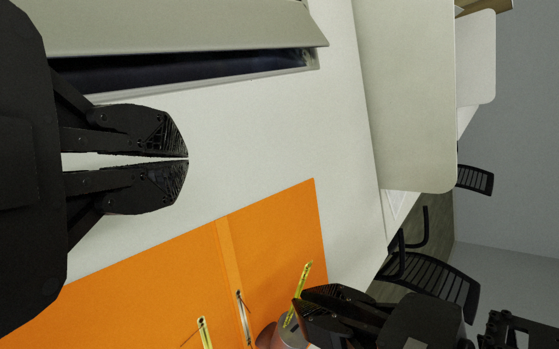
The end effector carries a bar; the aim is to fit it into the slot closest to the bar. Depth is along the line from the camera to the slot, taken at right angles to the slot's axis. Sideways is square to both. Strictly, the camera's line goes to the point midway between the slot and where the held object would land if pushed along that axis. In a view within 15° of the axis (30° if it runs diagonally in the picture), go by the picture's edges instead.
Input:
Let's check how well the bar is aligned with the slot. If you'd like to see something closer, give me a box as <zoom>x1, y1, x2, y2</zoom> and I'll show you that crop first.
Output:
<zoom>240, 249, 340, 349</zoom>
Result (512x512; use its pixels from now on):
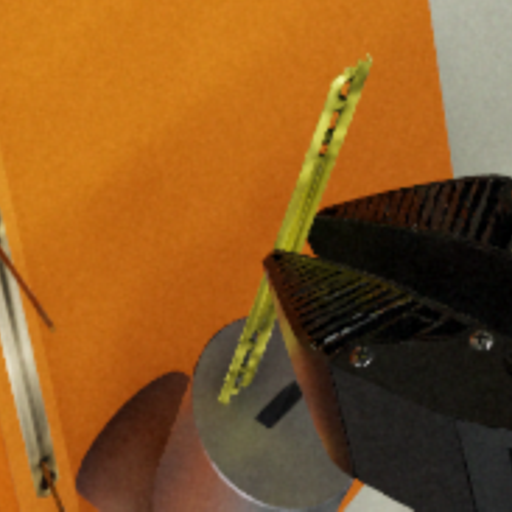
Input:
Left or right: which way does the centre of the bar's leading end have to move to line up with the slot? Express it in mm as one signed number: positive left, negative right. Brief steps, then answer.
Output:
Leading end at (236,391), slot at (280,405)
Gap along the axis ≈ 0.6 mm
Pushed straight in, it lands at (235,393)
Its miss has a component of 46.5 px left
Scale that way ≈ 3.75 px/mm
Offset = 46.5 / 3.75 = 12.4 mm
=> -12.4
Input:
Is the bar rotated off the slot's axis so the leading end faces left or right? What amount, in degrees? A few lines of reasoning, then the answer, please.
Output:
Leading end at (236,391)
50 mm back along its center line: (274,287)
If it were straight, that would be at (276,292)
The difference has a component of 3.7 px left
At about 4.0 px/mm, that's 3.7 / 4.0 = 0.9 mm
Its tail end leans asin(0.9 / 50) = 1° that way, so its leading end points right
=> 1 degree right
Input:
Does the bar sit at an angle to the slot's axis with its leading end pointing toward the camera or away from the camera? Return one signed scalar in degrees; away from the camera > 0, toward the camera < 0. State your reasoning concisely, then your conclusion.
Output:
If it were straight, the bar would be seen about 29° from end-on
It's seen about 30° from end-on
Its tail end leans 30 - 29 = 1° away from the camera, so its leading end points toward the camera
=> -1
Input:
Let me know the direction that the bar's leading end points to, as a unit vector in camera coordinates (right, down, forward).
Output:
[-0.19, 0.85, 0.48]
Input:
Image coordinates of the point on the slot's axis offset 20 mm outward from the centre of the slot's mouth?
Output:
(297,367)
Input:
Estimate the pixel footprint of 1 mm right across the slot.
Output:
3.8
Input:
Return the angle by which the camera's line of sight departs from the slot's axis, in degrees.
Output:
30
